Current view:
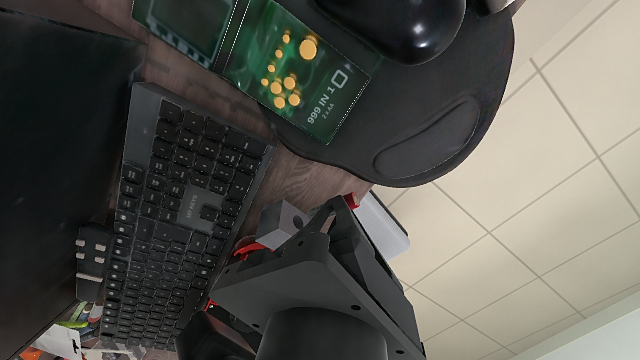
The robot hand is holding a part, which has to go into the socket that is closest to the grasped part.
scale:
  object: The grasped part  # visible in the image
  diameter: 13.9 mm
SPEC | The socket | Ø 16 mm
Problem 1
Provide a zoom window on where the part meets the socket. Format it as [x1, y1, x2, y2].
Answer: [250, 160, 370, 280]
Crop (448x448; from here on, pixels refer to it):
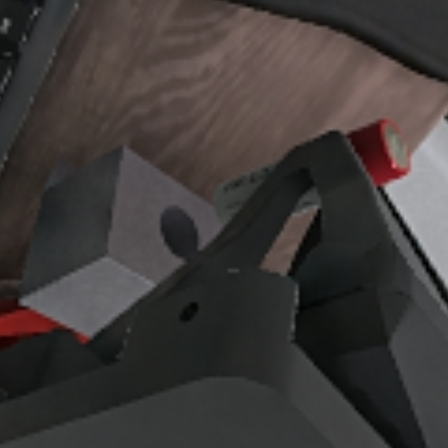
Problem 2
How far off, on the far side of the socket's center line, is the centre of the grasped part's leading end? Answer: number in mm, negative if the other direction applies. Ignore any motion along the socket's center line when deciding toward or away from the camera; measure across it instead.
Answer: -8.1
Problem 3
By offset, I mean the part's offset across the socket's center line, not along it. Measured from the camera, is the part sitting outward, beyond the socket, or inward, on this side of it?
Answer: Inward
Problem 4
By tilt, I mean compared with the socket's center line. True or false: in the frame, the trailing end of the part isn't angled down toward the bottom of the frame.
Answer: False
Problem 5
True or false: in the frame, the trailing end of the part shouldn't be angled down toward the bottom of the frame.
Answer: True
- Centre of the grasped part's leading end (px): (228, 209)
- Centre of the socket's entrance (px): (180, 232)
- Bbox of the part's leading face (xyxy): [211, 183, 245, 236]
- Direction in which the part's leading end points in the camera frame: [-0.81, 0.38, 0.46]
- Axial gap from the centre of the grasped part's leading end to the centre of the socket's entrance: 23.1 mm
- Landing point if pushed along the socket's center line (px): (164, 241)
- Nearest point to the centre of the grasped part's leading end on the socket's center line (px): (243, 201)
